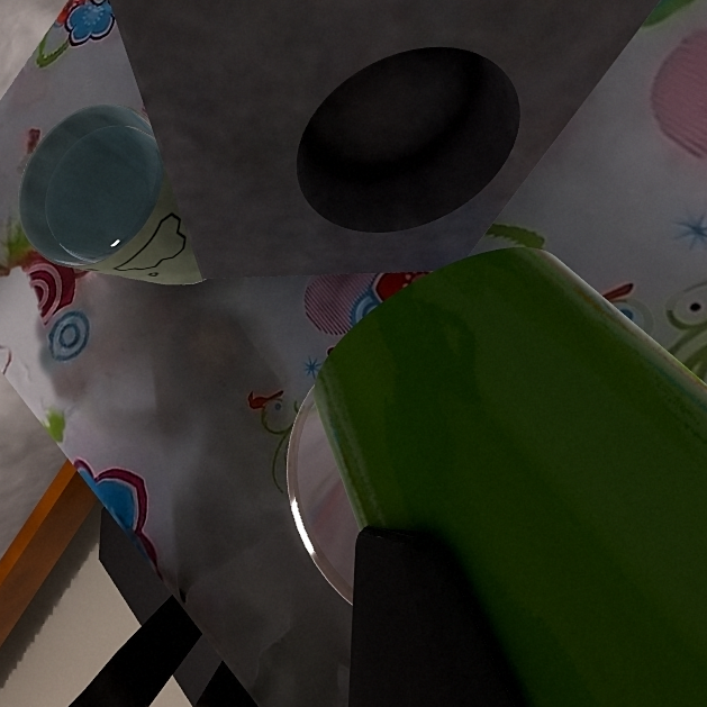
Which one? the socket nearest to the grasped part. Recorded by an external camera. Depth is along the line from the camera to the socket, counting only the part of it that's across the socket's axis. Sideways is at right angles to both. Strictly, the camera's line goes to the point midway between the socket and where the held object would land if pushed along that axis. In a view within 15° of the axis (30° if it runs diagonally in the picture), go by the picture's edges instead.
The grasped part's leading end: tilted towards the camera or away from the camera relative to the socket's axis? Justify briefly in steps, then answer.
If it were straight, the grasped part would be seen about 73° from end-on
It's seen about 67° from end-on
Its rear end leans 73 - 67 = 6° towards the camera, so its leading end points away from the camera
Answer: Away
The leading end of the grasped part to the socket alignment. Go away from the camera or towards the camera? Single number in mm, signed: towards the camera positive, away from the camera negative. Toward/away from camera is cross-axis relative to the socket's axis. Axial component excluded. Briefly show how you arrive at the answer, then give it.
Leading end at (441, 354), socket at (404, 163)
Gap along the axis ≈ 45.7 mm
Pushed straight in, it lands at (392, 185)
Its miss has a component of 16.9 px away from the camera
Scale that way ≈ 2.86 px/mm
Offset = 16.9 / 2.86 = 5.9 mm
Answer: 5.9
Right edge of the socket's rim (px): (520, 119)
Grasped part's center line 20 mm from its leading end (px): (511, 457)
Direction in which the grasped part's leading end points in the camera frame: [-0.33, -0.67, 0.66]
